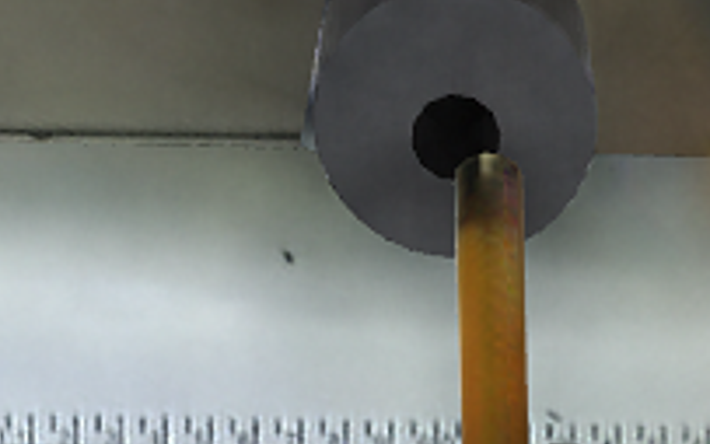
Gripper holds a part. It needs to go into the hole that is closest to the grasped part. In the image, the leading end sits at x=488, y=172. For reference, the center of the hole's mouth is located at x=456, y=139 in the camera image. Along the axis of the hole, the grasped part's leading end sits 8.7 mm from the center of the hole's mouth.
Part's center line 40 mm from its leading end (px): x=493, y=385
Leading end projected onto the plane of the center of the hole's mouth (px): x=486, y=141
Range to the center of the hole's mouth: 17.8 cm
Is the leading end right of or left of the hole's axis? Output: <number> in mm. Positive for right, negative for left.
5.4
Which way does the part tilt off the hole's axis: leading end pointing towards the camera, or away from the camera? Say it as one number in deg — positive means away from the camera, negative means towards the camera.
-16
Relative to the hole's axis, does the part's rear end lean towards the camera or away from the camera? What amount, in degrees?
Away, 16 degrees
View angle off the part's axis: 49 degrees
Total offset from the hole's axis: 5.4 mm
